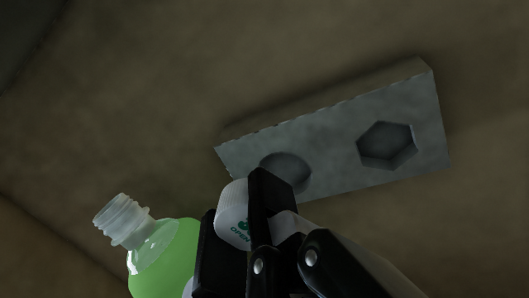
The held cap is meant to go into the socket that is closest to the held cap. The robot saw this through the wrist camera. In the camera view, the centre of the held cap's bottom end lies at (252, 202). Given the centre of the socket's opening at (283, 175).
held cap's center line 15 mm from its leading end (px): (248, 228)
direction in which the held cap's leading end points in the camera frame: [0.07, -0.56, 0.82]
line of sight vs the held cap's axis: 45.1°
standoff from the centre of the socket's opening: 32.3 mm
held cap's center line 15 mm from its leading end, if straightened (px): (245, 227)

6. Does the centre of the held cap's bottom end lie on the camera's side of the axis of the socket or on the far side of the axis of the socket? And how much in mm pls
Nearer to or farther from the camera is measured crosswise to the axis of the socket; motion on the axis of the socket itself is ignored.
camera's side, 5.6 mm

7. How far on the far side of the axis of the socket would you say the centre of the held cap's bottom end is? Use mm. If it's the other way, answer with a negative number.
-5.6

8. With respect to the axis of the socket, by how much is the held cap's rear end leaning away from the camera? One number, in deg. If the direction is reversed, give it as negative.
0.6

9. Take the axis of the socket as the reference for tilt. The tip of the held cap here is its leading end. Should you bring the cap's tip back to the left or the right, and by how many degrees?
The right, 5.6°

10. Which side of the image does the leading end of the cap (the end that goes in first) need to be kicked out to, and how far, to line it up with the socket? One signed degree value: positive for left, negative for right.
-5.6°
